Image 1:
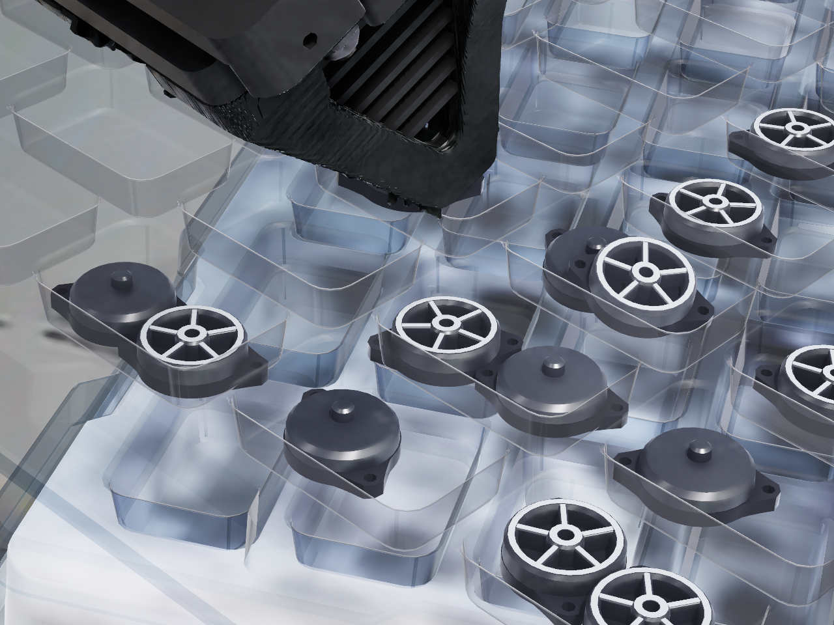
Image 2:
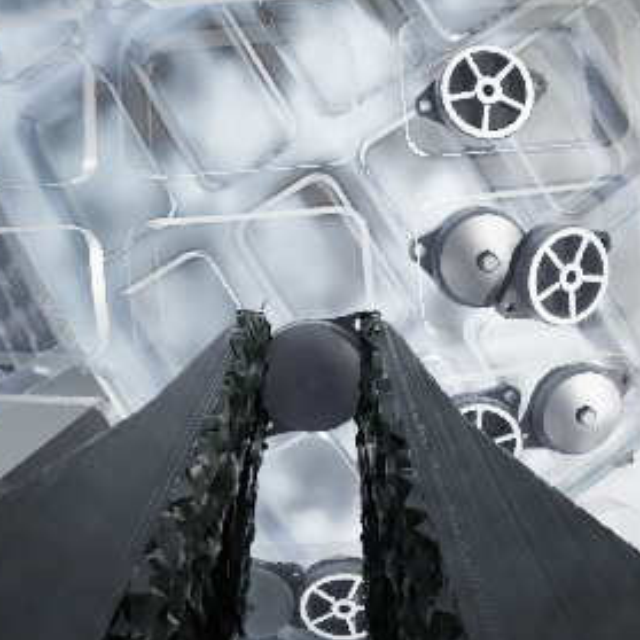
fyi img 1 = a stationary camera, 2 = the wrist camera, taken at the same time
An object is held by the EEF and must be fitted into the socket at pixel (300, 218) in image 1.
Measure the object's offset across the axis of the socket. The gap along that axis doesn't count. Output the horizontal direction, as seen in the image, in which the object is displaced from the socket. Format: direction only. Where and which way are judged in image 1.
right
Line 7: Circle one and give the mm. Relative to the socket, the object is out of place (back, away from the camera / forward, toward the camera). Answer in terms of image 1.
Back, away from the camera, 7.1 mm
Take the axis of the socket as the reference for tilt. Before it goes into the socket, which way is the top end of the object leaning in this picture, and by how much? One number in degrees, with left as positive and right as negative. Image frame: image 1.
-2°
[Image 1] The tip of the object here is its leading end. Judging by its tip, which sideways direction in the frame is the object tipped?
Left
